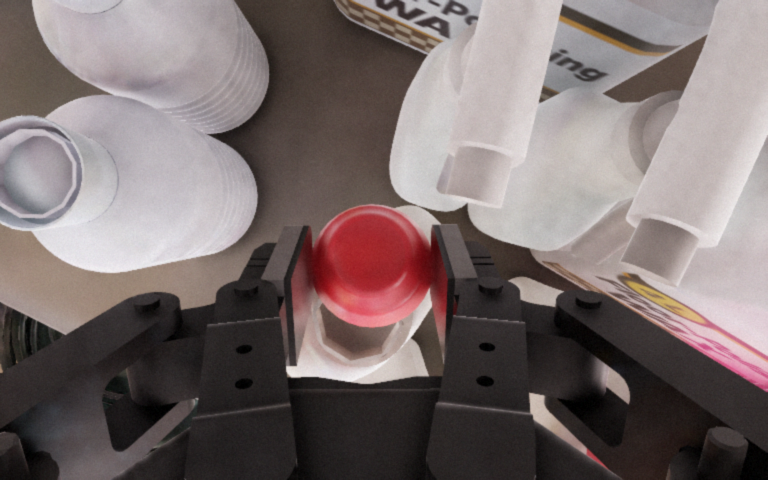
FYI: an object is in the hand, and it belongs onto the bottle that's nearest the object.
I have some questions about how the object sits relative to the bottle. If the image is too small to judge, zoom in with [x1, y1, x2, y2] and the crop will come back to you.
[190, 100, 520, 430]
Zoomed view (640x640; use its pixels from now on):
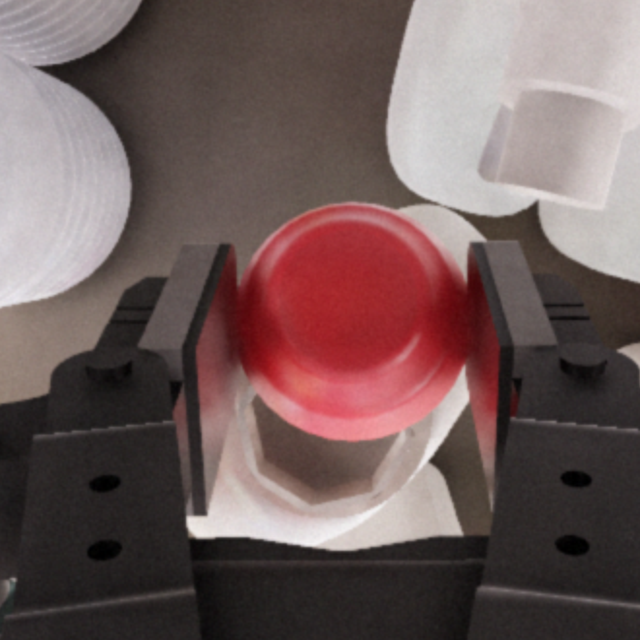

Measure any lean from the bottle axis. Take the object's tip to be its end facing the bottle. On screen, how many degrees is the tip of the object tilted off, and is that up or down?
10°, down

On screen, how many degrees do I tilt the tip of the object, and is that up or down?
10°, up

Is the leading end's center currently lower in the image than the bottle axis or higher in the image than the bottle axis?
higher

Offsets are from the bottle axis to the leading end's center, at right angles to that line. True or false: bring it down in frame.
True
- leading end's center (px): (353, 320)
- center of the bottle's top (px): (325, 424)
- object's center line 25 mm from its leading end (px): (348, 301)
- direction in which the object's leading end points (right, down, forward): [0.00, 0.14, 0.99]
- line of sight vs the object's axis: 6°

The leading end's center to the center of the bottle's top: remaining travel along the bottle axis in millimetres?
Unclear from nearly end-on: probably 2 to 21 mm. A look from the side would help.
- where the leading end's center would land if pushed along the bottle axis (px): (353, 315)
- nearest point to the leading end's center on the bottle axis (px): (322, 436)
